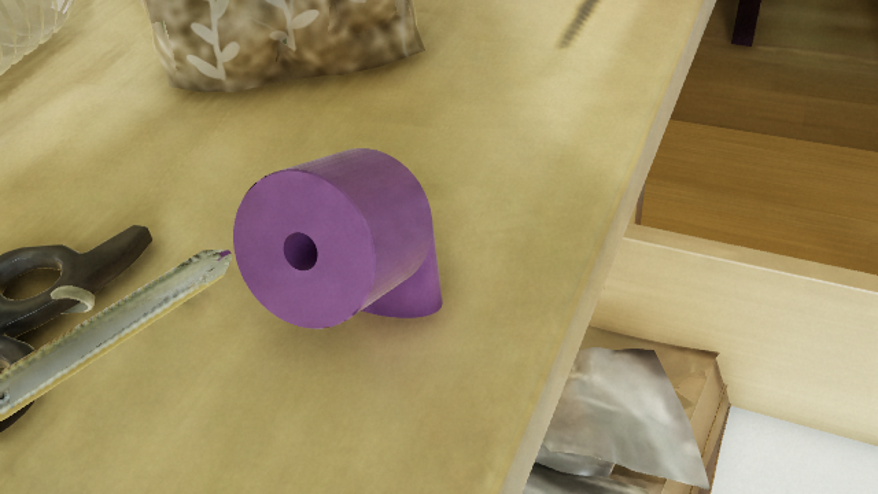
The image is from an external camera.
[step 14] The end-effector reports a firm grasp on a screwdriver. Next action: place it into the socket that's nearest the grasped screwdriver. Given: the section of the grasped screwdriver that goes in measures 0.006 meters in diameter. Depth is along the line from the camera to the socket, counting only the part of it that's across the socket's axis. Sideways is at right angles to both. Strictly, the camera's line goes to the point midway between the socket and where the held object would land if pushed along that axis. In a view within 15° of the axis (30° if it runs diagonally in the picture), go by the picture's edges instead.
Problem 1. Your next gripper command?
Tilt the screwdriver's tail end 7 degrees up in the image and 12 degrees toward the camera, pivoting on its leading end. Shift the screwdriver 5 mm down in the image and 1 mm toward the camera. Then guide it straight in.

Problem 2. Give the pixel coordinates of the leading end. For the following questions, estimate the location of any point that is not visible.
(227, 254)

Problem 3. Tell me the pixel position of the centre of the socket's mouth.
(300, 251)

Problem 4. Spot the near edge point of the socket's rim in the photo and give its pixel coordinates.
(315, 244)

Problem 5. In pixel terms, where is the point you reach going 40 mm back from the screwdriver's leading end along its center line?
(39, 372)

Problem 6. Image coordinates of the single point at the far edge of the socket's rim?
(285, 258)

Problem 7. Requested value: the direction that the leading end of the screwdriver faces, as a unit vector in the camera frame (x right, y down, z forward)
[0.49, -0.43, 0.76]

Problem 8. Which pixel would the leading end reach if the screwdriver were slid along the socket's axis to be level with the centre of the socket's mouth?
(286, 229)
